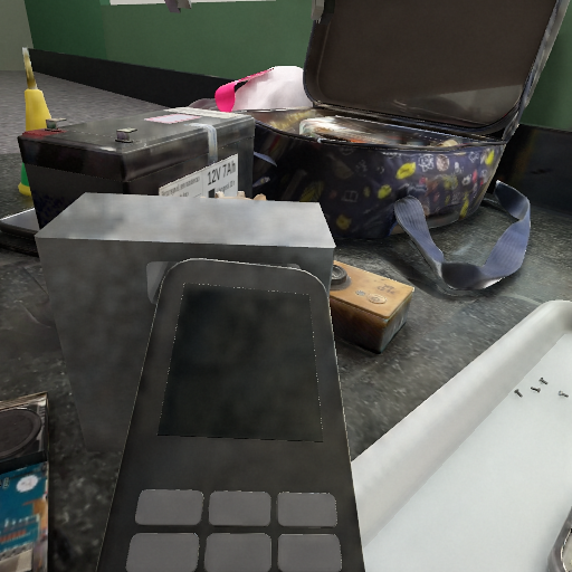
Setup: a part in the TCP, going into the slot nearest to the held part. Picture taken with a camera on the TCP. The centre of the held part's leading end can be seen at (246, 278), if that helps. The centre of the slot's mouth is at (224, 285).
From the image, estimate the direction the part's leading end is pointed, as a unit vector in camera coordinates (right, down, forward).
[-0.04, -0.72, 0.69]
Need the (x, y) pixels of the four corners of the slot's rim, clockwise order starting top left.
(144, 258), (301, 263), (296, 311), (149, 307)
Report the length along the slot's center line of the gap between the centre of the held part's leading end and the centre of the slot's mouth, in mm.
8
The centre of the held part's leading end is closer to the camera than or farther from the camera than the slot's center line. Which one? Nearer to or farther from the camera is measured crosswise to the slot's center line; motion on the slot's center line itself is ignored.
Closer
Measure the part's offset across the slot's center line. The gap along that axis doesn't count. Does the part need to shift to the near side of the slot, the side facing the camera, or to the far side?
far
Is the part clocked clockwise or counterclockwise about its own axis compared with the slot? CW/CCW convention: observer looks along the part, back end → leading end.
Clockwise
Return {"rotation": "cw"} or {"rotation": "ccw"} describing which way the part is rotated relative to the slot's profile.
{"rotation": "cw"}
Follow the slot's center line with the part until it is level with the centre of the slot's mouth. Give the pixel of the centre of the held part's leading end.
(247, 265)
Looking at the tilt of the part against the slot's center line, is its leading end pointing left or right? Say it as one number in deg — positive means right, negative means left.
-1
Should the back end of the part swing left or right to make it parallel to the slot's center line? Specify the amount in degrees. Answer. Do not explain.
1° left
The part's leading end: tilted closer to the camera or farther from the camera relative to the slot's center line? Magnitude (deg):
17° closer
